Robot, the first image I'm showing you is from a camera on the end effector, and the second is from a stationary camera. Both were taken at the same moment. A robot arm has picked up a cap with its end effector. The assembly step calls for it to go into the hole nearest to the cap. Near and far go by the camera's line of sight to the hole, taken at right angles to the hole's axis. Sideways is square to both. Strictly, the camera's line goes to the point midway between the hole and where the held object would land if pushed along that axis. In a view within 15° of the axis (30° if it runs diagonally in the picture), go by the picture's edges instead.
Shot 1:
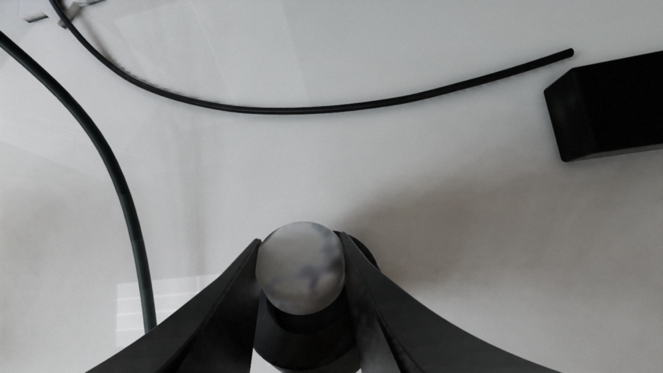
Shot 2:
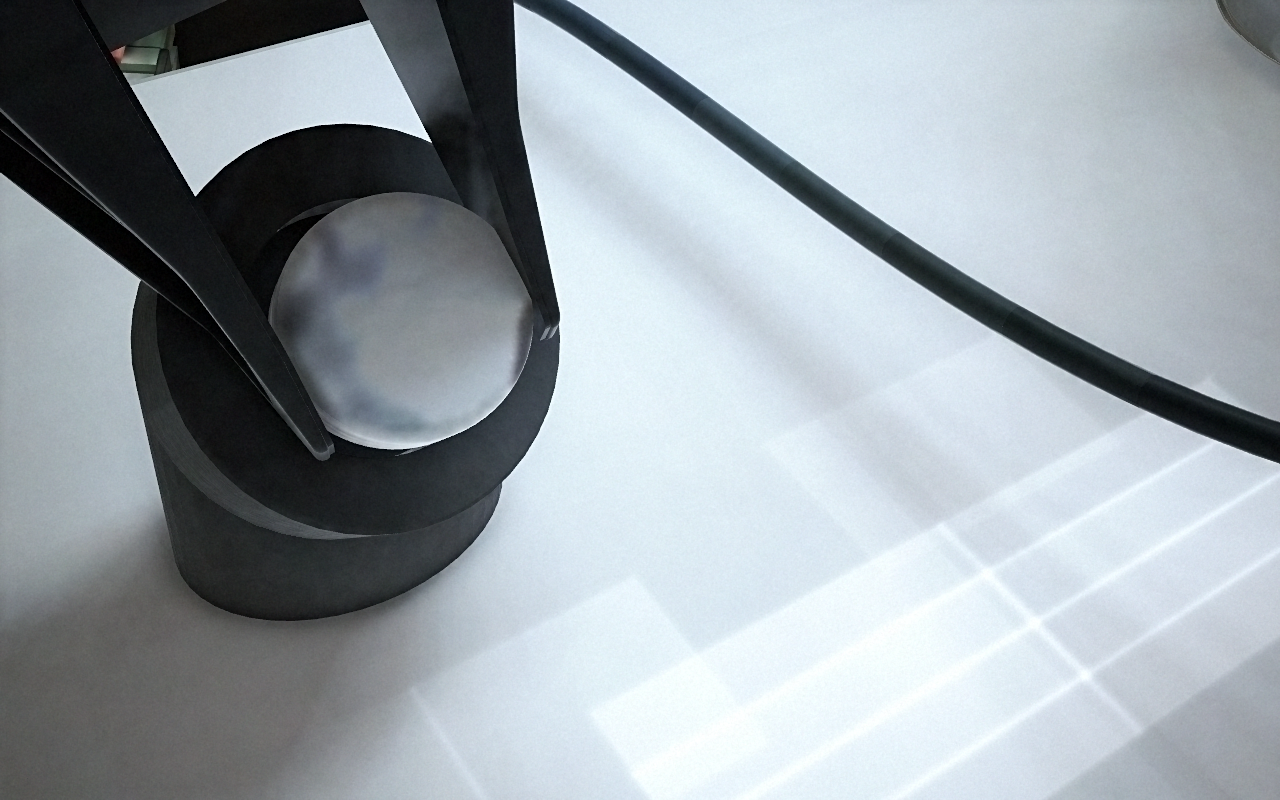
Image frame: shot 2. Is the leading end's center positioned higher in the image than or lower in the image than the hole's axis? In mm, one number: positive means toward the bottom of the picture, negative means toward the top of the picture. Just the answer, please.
2
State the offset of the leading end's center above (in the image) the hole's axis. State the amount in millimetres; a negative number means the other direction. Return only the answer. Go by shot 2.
-2
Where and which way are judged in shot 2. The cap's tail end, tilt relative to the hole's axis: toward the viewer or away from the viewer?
toward
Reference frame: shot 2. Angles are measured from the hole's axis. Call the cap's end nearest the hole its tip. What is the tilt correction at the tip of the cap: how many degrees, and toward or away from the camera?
11° toward the camera
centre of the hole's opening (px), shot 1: (309, 285)
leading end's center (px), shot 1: (304, 272)
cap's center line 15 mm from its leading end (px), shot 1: (300, 256)
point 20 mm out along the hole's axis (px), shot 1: (296, 264)
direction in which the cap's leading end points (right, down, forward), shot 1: [0.05, 0.73, 0.68]
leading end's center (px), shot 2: (393, 329)
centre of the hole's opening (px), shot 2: (372, 326)
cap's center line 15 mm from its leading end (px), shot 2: (405, 318)
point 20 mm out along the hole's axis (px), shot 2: (410, 307)
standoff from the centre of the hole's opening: 9 mm
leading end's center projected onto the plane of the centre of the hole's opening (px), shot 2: (377, 337)
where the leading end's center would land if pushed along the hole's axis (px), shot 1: (309, 281)
